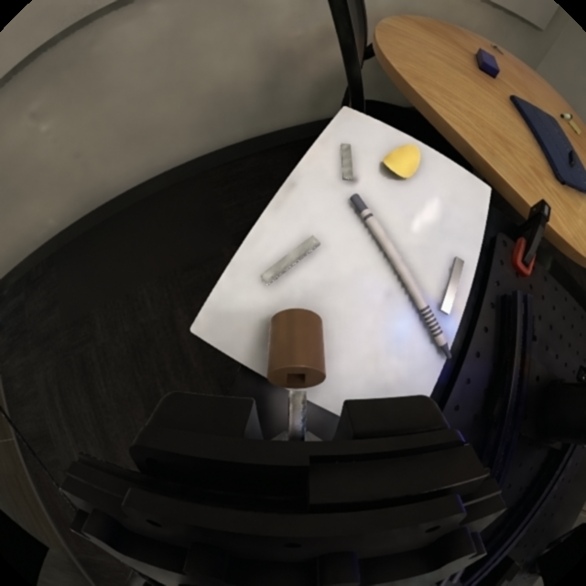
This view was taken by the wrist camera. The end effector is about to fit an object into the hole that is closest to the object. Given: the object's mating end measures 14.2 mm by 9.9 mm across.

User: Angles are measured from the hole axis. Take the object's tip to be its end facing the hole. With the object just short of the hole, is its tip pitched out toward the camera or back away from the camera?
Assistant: Out toward the camera
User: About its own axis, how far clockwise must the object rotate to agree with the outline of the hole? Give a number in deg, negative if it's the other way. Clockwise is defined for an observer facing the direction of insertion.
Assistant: 0
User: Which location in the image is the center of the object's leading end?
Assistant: (297, 391)
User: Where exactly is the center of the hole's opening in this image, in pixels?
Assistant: (296, 378)
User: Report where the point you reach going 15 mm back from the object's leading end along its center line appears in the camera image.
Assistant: (296, 415)
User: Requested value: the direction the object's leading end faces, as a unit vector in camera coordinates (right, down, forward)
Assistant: [0.02, -0.91, 0.41]
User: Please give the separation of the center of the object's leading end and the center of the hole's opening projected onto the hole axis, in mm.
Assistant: 9
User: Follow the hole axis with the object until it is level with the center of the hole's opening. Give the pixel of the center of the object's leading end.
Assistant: (297, 377)
